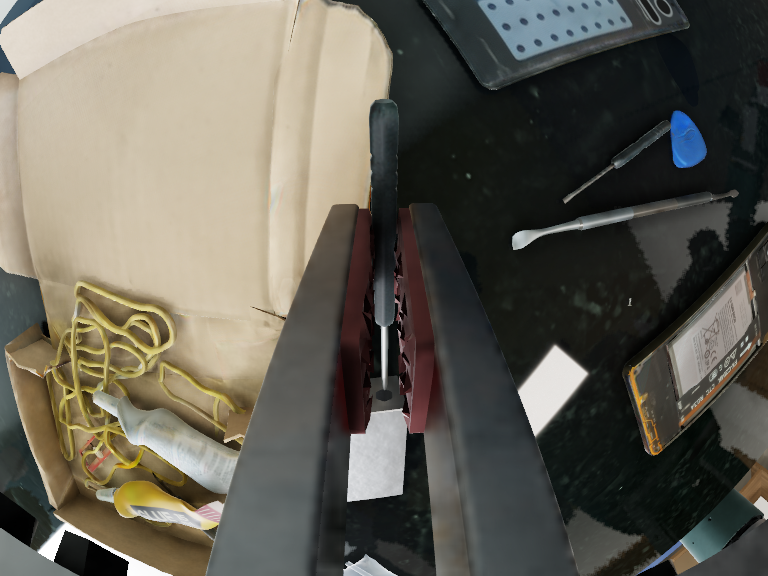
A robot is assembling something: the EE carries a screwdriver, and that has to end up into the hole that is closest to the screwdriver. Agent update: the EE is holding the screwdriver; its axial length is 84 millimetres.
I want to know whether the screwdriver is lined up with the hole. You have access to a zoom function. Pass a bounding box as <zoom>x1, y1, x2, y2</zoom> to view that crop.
<zoom>290, 290, 440, 440</zoom>
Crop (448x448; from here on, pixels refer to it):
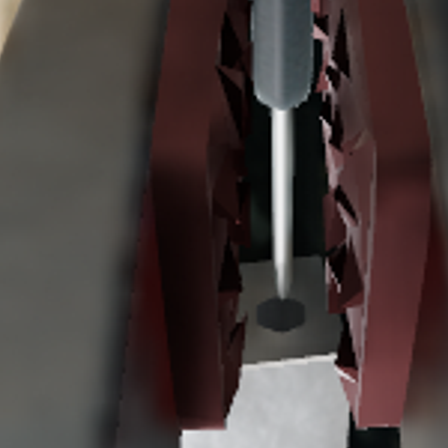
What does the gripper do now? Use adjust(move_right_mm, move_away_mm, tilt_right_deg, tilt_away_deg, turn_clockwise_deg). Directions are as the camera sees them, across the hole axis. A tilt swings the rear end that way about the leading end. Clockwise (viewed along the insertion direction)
adjust(-0.2, -1.7, 0, 18, 0)
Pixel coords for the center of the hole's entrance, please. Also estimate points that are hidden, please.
(280, 314)
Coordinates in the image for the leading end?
(283, 296)
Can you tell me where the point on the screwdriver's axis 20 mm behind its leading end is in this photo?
(282, 183)
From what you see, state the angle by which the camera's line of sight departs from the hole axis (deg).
47°
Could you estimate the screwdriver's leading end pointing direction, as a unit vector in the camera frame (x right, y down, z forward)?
[0.01, 0.72, 0.69]
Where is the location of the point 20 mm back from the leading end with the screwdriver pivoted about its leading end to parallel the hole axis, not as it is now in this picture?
(283, 137)
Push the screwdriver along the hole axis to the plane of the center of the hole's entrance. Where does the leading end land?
(283, 303)
